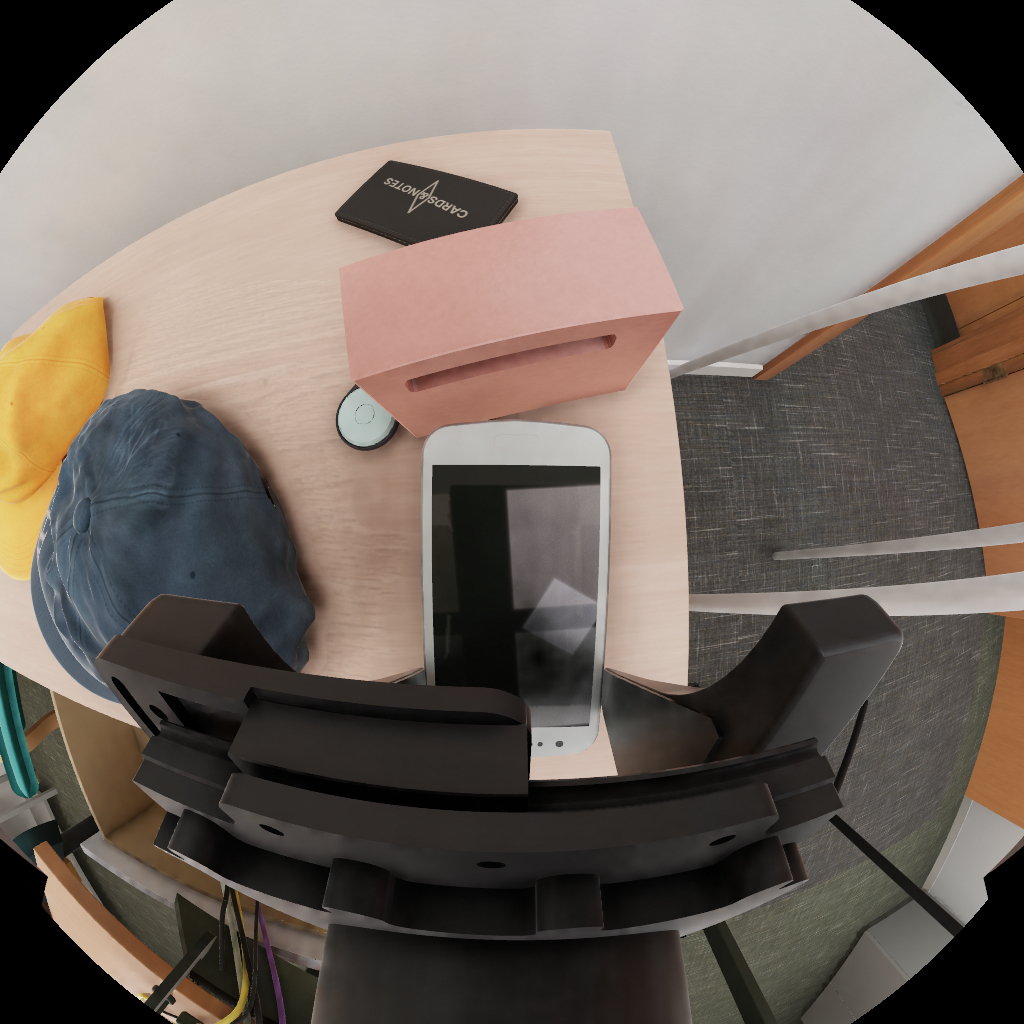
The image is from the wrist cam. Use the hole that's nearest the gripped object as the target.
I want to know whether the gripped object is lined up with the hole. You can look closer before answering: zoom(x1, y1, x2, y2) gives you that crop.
zoom(240, 170, 740, 670)
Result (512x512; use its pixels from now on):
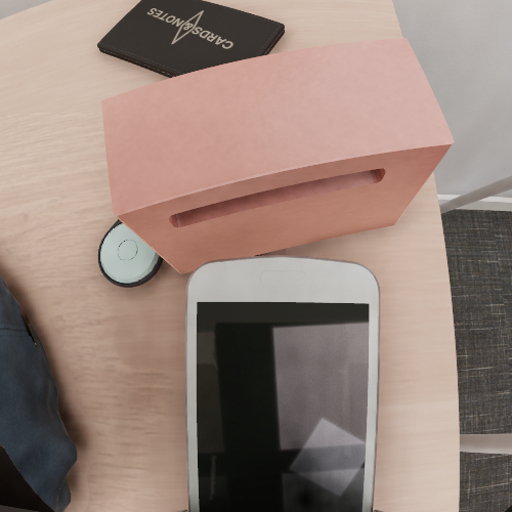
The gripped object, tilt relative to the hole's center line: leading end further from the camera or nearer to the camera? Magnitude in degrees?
Nearer, 3°
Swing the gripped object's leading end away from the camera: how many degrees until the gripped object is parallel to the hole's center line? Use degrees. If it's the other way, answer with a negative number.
3
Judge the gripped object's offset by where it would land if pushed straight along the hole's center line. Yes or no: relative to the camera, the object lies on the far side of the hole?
Yes
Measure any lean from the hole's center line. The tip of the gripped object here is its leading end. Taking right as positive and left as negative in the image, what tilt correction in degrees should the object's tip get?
-14°
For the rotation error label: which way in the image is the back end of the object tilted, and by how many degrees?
Left, 14°
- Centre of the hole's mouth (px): [278, 195]
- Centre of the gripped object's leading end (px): [283, 255]
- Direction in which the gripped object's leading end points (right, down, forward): [0.01, -1.00, -0.03]
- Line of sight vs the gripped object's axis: 79°
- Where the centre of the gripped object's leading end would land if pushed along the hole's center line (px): [273, 215]
